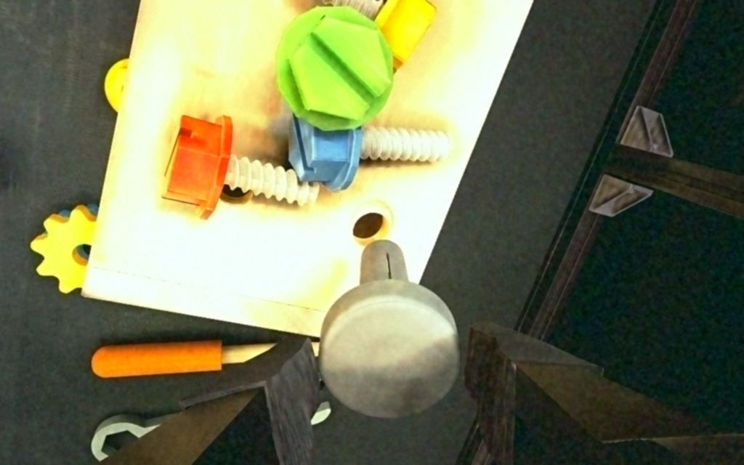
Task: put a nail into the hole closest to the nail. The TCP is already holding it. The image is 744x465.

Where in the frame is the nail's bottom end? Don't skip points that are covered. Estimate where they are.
(382, 258)

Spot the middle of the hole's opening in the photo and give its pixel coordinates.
(371, 231)

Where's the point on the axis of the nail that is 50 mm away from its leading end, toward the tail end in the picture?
(389, 350)

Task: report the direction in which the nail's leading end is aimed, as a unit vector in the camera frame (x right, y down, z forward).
[-0.01, -0.38, 0.93]

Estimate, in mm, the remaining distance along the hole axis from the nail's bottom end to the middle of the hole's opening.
37 mm

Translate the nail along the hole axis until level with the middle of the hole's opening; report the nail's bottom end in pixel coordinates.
(357, 221)

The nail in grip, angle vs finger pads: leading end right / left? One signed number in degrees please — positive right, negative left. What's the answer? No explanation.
-1

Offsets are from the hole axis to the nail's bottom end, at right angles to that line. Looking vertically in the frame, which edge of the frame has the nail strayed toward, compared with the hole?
The top edge

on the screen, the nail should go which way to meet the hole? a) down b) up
a

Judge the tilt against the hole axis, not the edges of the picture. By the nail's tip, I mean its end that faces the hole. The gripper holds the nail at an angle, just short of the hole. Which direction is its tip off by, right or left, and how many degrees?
Right, 13 degrees

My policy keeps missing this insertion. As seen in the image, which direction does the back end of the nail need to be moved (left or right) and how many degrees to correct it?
Right, 13 degrees
